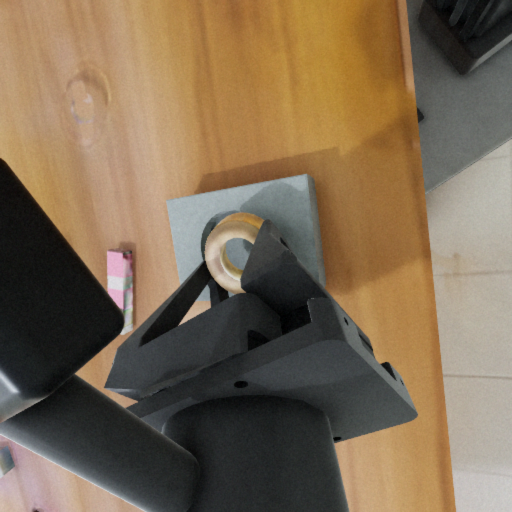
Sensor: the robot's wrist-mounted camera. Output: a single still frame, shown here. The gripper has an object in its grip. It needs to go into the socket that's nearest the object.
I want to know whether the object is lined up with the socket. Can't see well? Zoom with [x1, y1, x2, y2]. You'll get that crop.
[160, 150, 360, 350]
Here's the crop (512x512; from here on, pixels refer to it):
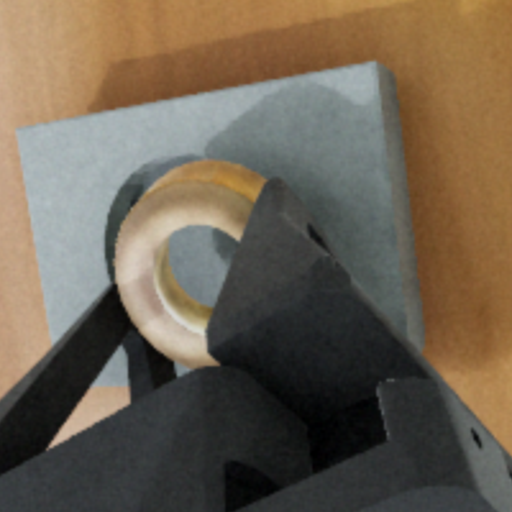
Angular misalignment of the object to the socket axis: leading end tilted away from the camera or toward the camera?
Away
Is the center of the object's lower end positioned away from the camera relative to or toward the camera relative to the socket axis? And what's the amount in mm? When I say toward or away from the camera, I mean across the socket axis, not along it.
13.1 mm toward
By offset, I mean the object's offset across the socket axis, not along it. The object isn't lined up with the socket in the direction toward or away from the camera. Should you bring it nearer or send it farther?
Farther
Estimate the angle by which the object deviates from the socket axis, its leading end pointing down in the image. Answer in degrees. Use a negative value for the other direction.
-15
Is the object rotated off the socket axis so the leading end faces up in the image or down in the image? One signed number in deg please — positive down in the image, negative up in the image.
-15
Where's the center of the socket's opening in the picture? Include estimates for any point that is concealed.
(182, 251)
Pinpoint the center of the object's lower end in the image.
(217, 257)
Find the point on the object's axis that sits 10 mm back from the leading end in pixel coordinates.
(207, 273)
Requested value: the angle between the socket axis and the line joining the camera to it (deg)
25
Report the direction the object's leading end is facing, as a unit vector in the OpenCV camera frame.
[0.18, -0.37, 0.91]
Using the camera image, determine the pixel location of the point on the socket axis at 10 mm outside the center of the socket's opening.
(165, 256)
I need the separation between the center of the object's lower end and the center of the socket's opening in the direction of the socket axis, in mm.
10.7
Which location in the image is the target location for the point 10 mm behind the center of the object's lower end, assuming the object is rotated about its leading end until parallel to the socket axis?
(201, 262)
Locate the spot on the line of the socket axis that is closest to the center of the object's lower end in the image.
(164, 257)
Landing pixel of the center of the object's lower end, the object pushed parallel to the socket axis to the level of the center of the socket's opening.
(232, 251)
